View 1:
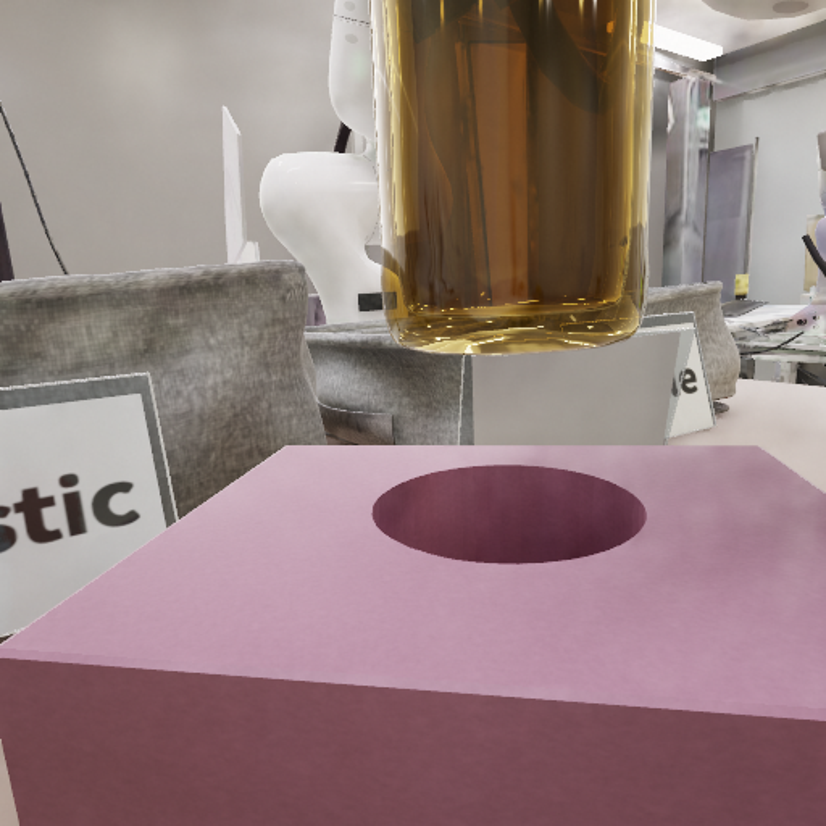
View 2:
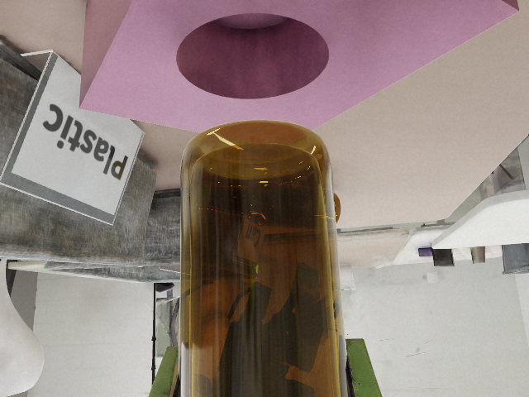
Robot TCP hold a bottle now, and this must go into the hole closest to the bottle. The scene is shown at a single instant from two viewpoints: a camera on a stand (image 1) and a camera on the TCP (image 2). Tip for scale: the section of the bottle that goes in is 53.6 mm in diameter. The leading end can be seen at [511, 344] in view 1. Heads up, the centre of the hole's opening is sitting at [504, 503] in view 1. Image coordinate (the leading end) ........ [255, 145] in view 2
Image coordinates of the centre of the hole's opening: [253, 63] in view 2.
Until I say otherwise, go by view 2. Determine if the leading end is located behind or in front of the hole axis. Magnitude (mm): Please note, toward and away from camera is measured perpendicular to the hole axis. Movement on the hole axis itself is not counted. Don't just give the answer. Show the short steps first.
View 2: leading end at [255, 145], hole at [253, 63]
View 1: leading end at [511, 344], hole at [504, 503]
Let g be the gap along the axis, d the offset away from view 2's camera, and s the offset to the right in view 2
s ≈ -0.5 mm
In view 2 it looks 28.4 mm out along the axis: 0.85 g + 0.53 d = 28.4
In view 1 it looks 1.9 mm across the axis (right is positive): -0.86 d + 0.51 s = 1.9
Solving: g = 35.0 mm, d = -2.5 mm
Answer: in front, 2.5 mm
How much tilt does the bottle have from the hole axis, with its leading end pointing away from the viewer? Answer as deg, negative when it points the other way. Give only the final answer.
0
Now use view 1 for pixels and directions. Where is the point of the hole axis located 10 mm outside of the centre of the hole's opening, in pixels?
[503, 460]
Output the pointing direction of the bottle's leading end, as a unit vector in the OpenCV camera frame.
[0.04, 0.98, 0.20]
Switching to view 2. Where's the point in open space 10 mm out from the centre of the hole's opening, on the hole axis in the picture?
[254, 86]
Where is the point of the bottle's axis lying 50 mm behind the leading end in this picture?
[260, 285]
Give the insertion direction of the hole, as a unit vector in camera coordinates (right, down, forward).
[-0.05, -0.97, 0.25]
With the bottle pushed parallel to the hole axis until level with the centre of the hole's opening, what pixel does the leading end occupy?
[251, 59]
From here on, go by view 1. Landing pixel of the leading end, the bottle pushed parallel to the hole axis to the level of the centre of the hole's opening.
[513, 501]
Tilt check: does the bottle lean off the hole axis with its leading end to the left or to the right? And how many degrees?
0°
